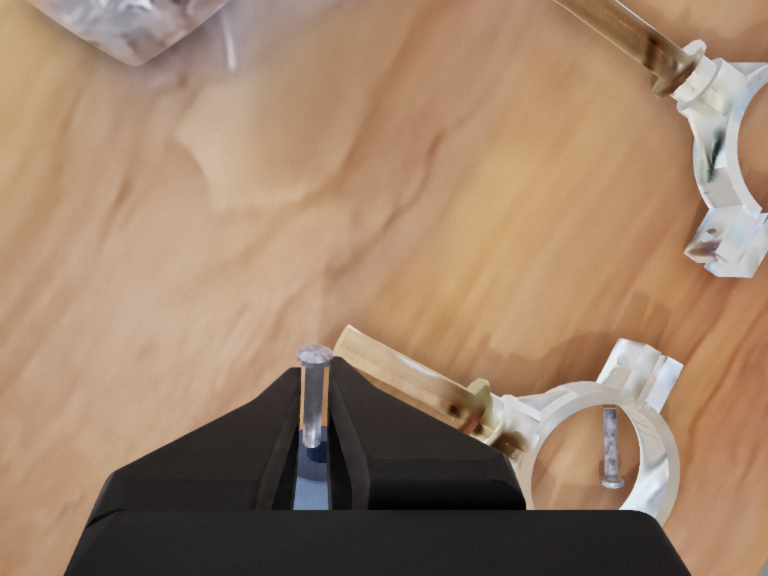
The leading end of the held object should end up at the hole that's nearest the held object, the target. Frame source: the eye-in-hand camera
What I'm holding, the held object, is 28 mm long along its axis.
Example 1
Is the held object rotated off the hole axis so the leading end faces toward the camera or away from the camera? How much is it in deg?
Away, 2.4 degrees
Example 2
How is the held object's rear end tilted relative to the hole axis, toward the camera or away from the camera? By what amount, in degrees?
Toward, 2.4 degrees
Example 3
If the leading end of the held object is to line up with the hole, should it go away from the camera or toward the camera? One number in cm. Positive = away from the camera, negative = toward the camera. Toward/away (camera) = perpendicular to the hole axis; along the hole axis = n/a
0.5
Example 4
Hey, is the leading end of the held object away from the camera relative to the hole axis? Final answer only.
No
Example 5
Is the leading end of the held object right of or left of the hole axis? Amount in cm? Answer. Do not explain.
Left, 0.3 cm
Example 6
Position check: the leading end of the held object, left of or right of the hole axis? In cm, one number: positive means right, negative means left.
-0.3
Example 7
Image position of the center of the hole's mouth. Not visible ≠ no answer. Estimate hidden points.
(323, 452)
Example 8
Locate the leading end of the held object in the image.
(311, 441)
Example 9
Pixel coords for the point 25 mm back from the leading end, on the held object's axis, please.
(315, 359)
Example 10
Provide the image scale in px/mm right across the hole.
3.8
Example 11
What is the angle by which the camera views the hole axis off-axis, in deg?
50.7 degrees
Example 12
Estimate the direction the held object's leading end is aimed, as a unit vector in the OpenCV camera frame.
[-0.09, 0.89, 0.45]
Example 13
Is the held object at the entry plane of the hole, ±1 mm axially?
No
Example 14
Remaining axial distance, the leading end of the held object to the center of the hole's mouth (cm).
0.7 cm
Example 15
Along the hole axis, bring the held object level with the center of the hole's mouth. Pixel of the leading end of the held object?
(310, 463)
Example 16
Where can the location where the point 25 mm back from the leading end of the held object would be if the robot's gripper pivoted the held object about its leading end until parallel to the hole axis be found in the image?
(314, 356)
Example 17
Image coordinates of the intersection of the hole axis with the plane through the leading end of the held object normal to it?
(324, 430)
